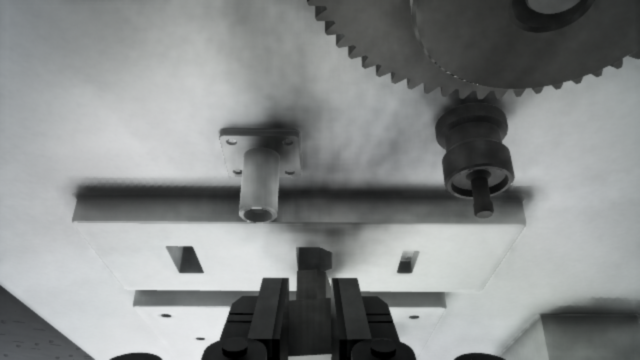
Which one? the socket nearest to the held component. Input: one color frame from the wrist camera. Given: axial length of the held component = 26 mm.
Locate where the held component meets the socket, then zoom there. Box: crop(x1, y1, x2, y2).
crop(200, 150, 410, 360)
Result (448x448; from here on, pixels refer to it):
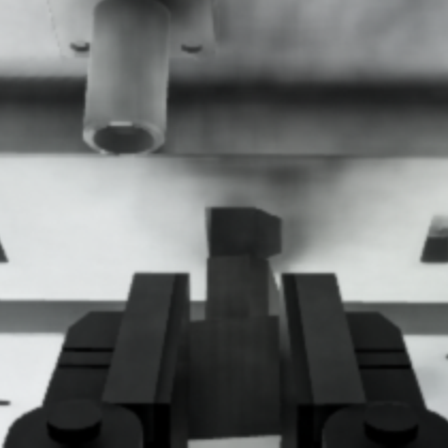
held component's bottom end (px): (247, 282)
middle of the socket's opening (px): (244, 237)
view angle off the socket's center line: 67°
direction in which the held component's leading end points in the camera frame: [0.00, -0.81, 0.59]
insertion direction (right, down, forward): [0.00, -0.86, 0.52]
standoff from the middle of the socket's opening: 3.1 mm
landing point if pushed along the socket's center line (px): (247, 262)
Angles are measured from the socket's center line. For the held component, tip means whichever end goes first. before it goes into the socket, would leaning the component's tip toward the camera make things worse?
no
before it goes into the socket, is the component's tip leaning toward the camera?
no
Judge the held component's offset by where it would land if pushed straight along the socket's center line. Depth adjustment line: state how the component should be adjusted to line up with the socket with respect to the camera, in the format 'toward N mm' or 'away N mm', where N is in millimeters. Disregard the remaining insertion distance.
toward 8.9 mm
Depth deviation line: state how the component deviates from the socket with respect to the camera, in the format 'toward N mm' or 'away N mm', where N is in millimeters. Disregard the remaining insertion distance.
away 8.9 mm
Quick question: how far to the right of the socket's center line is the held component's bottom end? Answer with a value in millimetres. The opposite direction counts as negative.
+0.4
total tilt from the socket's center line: 5°
